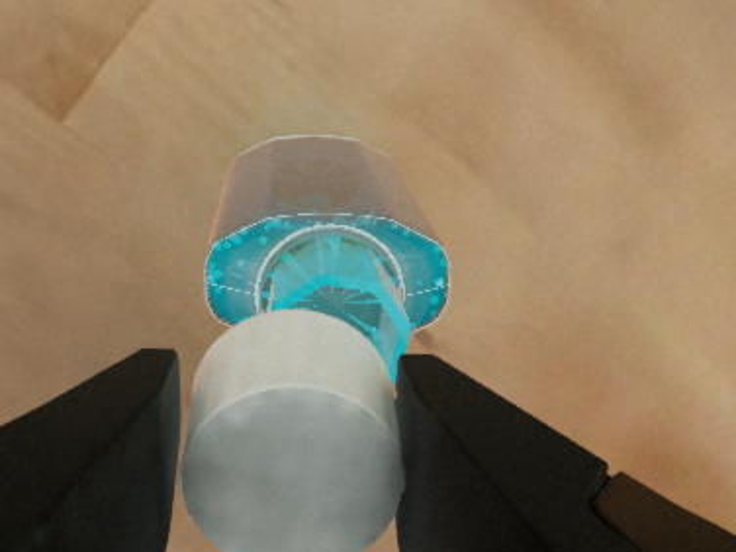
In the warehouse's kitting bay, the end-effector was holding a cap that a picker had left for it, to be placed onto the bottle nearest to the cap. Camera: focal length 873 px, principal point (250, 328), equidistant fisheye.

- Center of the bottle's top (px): (337, 342)
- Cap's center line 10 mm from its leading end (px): (292, 445)
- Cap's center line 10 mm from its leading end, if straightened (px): (293, 444)
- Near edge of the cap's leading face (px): (284, 307)
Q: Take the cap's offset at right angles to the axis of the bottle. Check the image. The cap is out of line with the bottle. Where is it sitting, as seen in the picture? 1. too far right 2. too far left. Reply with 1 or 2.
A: 2
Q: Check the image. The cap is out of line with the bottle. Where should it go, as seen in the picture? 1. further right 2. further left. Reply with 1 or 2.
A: 1
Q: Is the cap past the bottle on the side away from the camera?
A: Yes
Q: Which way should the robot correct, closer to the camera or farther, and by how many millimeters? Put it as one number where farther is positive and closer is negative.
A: -4.1 mm
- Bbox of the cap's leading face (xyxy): [192, 307, 392, 485]
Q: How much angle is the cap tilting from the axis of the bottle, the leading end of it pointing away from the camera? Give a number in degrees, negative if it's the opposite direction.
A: 0
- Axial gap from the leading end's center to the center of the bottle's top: 6.4 mm
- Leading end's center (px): (292, 401)
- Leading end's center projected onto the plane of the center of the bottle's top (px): (292, 377)
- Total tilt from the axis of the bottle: 0 degrees
